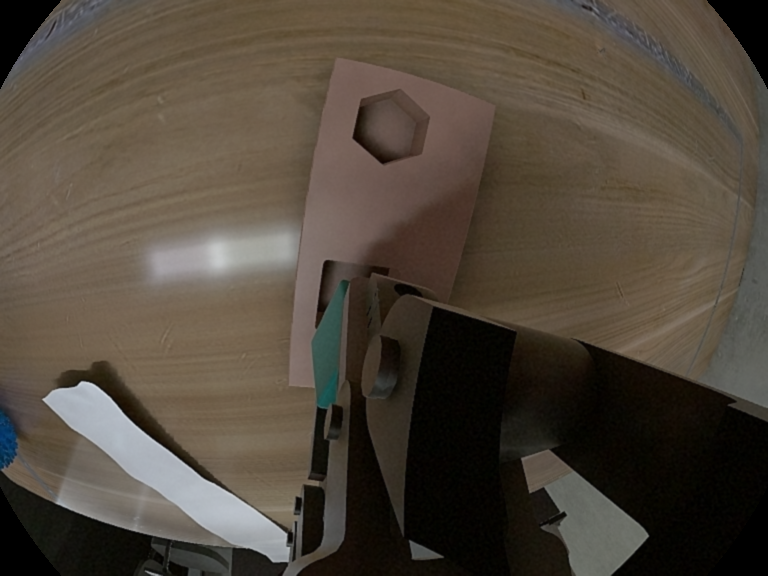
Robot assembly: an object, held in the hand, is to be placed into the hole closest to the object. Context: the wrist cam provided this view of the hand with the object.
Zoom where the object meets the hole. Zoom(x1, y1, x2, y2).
zoom(280, 220, 450, 390)
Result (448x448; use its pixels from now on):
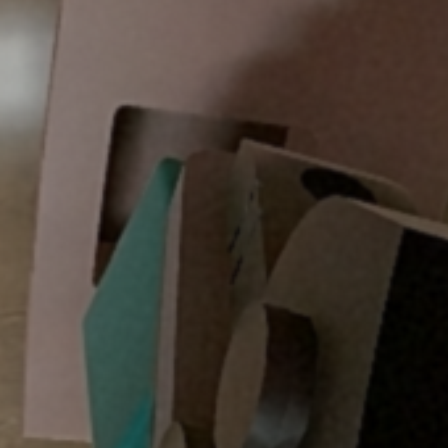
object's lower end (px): (220, 268)
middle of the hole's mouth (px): (203, 211)
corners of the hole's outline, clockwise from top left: (115, 103), (321, 130), (280, 304), (90, 289)
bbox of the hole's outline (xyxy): [90, 103, 321, 304]
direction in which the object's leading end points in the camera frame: [-0.24, -0.55, 0.80]
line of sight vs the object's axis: 42 deg
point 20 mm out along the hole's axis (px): (225, 283)
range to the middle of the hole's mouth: 10.8 cm
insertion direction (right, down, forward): [-0.21, -0.38, 0.90]
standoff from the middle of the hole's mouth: 16.1 mm
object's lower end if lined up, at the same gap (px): (220, 267)
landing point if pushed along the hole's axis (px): (203, 212)

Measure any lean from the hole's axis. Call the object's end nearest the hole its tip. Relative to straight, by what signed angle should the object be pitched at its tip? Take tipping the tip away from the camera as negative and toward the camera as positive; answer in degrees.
-12°

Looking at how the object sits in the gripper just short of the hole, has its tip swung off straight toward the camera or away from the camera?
Its tip has swung 12° toward the camera.

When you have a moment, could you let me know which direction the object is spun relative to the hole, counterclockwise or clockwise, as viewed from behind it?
Clockwise

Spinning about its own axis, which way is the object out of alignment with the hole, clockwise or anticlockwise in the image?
It's out clockwise.

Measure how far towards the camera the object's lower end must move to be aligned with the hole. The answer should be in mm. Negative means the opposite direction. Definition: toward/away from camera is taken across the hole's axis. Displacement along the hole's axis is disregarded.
0.1

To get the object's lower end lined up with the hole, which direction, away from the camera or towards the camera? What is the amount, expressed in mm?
towards, 0.1 mm
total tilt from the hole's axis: 12 deg
